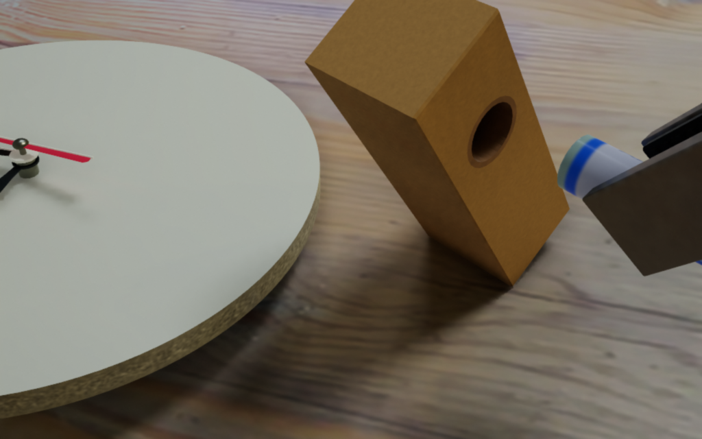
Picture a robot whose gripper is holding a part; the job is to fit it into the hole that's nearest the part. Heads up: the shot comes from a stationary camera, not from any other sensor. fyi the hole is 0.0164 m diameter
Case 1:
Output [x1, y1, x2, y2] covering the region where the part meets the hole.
[450, 30, 660, 240]
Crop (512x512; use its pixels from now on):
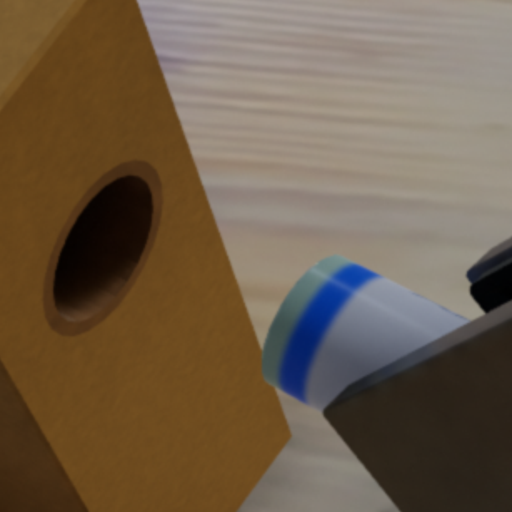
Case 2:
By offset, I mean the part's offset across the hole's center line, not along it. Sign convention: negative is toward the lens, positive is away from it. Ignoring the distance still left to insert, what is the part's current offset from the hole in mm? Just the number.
-2.5
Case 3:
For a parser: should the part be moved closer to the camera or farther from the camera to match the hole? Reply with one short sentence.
It should be moved farther from the camera.
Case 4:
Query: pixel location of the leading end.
(300, 318)
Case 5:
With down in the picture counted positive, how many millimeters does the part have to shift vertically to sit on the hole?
2.5 mm
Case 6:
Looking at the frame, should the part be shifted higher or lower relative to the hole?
Lower
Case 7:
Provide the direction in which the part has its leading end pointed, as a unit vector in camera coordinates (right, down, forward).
[-0.71, -0.48, 0.51]
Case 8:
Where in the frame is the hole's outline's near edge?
(68, 232)
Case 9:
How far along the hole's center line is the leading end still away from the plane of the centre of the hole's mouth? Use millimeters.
23.9 mm
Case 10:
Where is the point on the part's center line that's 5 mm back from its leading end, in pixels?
(344, 341)
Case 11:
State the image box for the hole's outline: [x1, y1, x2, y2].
[53, 174, 153, 321]
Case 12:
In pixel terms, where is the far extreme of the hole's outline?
(136, 265)
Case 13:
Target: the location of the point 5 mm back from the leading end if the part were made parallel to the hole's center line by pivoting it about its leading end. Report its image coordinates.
(344, 339)
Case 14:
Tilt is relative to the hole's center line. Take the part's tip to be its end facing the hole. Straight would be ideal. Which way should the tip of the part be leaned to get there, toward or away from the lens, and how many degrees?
Away from the lens, 3°
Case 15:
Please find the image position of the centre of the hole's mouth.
(103, 249)
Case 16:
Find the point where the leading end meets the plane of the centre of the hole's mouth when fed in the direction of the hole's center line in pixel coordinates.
(104, 222)
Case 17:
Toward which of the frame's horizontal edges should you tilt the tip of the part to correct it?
Toward the bottom edge
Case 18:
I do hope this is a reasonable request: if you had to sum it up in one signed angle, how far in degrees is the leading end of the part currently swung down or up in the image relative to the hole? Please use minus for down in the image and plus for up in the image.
+2°
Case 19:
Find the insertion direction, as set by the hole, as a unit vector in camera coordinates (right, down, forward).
[-0.70, -0.45, 0.55]
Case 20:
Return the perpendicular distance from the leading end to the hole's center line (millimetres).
3.5 mm
